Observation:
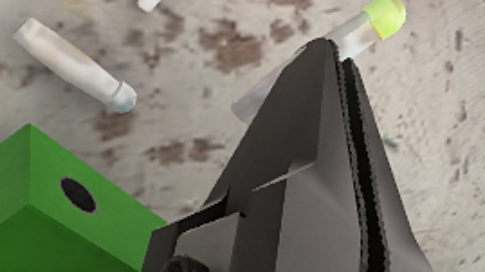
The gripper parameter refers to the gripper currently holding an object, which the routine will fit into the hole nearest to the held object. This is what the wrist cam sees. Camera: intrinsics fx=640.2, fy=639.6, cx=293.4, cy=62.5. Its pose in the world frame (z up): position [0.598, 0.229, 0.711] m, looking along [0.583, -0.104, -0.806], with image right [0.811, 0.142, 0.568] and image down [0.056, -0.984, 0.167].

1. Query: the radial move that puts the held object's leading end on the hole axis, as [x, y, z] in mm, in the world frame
[-3.9, 3.3, 0.0]
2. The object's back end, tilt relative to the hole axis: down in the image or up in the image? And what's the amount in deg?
Down, 1°
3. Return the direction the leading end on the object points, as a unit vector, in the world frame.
[-0.58, -0.68, -0.45]
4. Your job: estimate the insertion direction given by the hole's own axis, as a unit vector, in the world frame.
[-0.58, -0.69, -0.43]
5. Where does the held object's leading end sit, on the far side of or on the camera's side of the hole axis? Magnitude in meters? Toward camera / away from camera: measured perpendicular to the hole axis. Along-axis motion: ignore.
Far side, 0.003 m
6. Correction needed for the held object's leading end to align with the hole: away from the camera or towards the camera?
Towards
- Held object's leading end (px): (238, 116)
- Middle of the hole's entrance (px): (78, 195)
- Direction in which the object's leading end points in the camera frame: [-0.82, 0.57, 0.10]
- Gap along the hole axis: 0.027 m
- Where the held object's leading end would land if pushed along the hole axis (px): (101, 213)
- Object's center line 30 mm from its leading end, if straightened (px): (399, 1)
